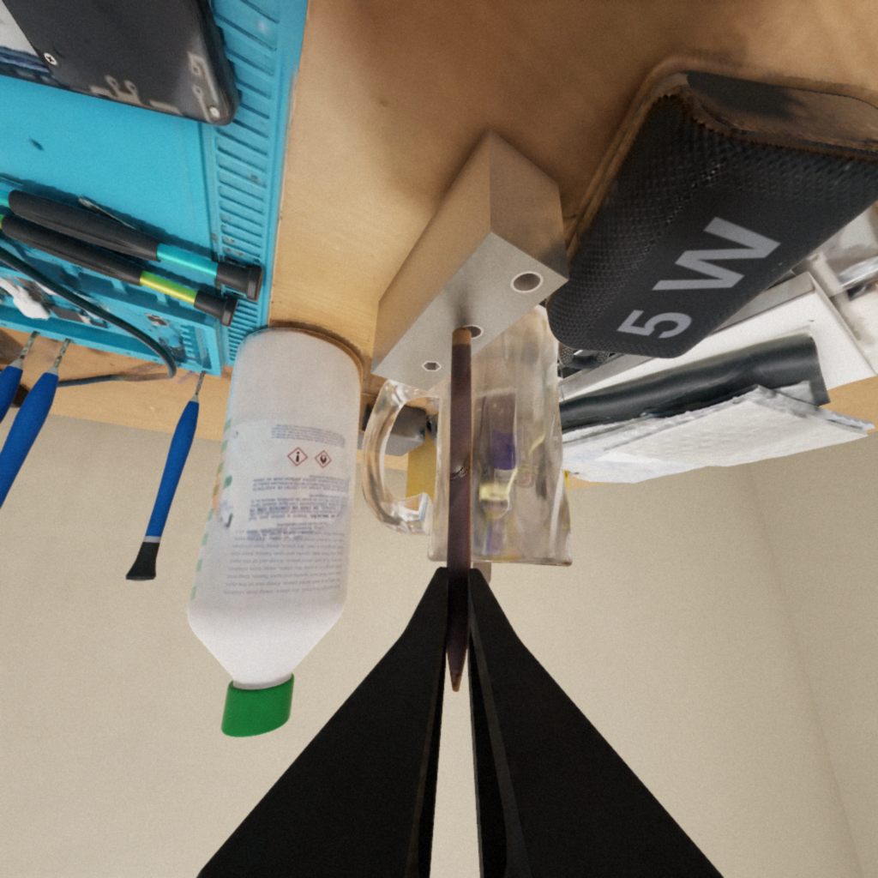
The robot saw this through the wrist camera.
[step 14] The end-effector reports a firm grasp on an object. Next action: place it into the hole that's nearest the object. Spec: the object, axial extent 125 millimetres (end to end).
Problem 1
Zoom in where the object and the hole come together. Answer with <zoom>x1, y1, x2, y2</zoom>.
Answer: <zoom>400, 310, 510, 420</zoom>
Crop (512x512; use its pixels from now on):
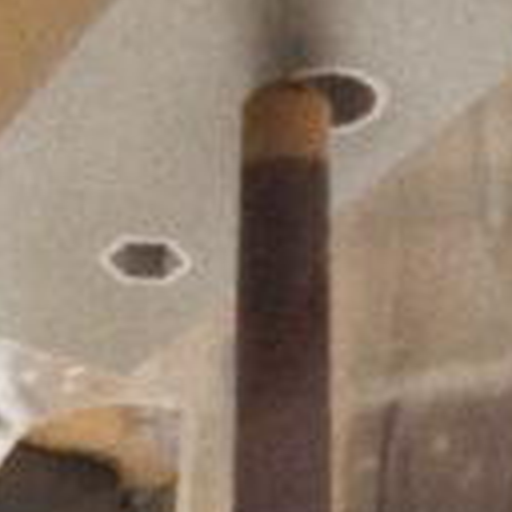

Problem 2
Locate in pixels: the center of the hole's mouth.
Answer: (326, 101)

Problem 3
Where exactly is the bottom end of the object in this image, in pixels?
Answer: (285, 97)

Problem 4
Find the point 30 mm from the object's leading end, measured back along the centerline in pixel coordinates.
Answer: (281, 390)

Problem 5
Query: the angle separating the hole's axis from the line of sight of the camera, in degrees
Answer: 53°

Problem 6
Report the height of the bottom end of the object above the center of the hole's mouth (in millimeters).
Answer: 1.9 mm

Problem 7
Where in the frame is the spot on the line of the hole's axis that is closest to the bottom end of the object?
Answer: (326, 118)

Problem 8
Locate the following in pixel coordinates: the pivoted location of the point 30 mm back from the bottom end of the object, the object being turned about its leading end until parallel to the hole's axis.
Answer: (280, 400)

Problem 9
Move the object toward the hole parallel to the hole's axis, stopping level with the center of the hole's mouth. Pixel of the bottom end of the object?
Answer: (285, 79)

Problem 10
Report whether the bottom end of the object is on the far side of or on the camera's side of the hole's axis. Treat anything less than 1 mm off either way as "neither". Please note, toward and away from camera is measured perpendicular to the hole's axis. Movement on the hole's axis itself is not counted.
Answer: Camera's side

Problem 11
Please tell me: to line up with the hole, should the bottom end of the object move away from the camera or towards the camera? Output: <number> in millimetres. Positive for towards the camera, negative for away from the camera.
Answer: -3.1

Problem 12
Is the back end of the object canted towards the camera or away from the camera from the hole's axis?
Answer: Towards

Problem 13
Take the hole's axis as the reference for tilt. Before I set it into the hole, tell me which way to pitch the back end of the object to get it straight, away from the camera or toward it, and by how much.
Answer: Away from the camera by 3°
